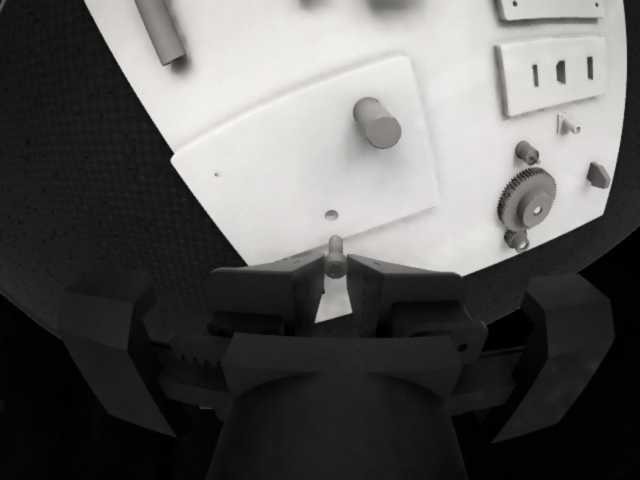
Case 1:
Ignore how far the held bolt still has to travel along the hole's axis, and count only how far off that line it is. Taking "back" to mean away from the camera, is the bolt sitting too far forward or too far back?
too far back

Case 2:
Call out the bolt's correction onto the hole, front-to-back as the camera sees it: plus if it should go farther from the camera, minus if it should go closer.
-1.9 mm

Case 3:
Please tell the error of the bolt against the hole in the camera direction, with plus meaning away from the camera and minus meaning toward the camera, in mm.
+1.9 mm

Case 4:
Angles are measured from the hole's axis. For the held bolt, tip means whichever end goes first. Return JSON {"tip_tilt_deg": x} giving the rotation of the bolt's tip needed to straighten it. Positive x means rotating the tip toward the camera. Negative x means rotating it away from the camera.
{"tip_tilt_deg": 8}

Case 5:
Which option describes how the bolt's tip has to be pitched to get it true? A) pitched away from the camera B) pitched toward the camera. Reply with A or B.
B

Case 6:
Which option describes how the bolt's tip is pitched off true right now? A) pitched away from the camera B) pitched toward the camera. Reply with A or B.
A

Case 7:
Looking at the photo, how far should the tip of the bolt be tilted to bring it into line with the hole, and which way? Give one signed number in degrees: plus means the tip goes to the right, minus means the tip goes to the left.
-5°

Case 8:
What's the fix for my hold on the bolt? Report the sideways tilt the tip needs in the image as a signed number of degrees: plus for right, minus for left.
-5°
